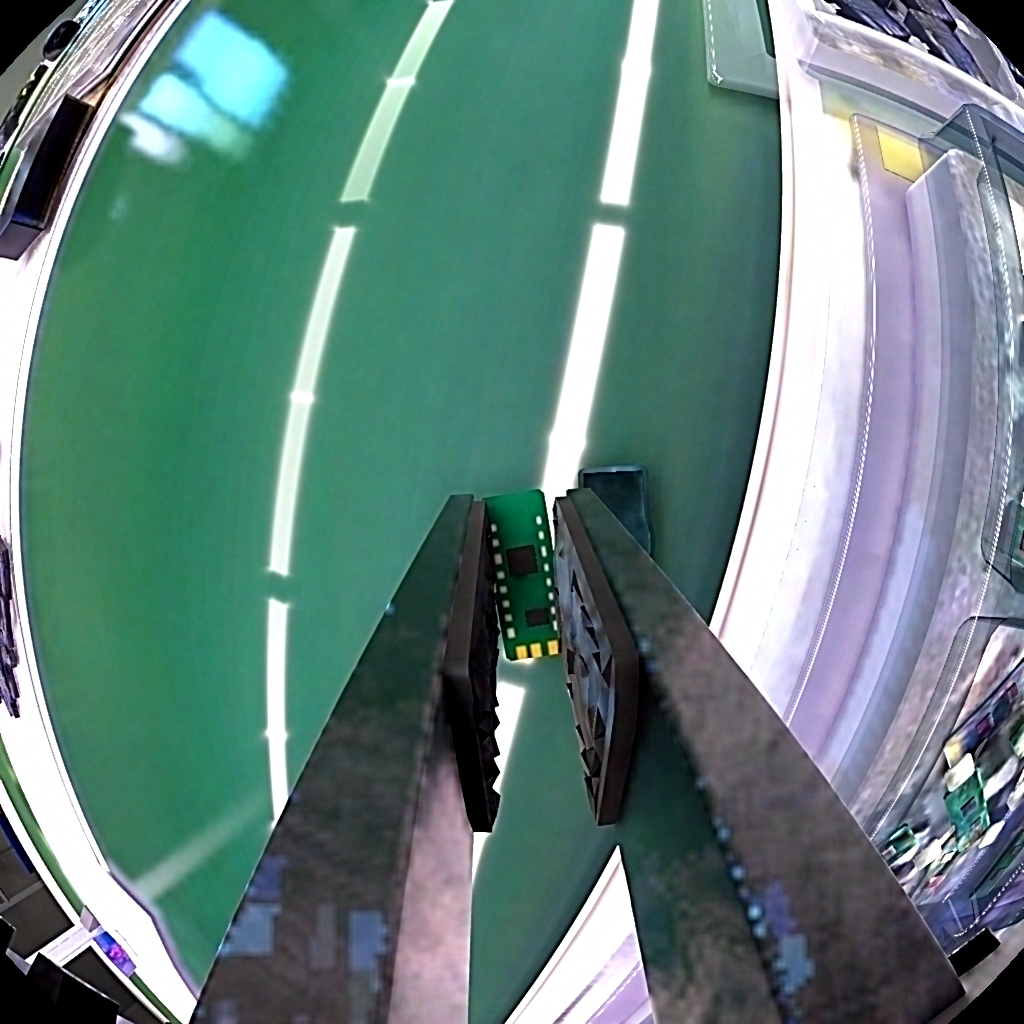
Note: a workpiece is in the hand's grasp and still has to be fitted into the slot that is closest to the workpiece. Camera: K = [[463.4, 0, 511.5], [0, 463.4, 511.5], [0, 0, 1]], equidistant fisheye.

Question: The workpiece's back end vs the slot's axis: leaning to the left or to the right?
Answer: right

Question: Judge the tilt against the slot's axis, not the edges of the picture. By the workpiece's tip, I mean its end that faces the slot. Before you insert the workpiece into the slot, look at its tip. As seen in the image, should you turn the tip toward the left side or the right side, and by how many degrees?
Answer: The right side, 14.4 degrees

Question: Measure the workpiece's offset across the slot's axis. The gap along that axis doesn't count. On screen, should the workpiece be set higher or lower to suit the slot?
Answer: higher

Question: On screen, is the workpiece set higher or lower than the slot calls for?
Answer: lower

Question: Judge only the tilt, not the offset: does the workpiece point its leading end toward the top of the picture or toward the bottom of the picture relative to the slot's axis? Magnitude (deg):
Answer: down, 3.2°

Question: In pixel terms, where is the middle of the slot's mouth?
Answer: (616, 543)

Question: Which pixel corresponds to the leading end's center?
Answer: (524, 576)

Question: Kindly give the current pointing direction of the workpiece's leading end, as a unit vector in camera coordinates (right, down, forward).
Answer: [0.00, -0.03, 1.00]

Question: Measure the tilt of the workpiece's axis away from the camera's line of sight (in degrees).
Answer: 10.0°

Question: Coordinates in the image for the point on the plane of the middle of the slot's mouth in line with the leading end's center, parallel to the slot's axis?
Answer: (548, 552)

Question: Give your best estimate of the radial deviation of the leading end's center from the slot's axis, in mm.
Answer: 15.0 mm
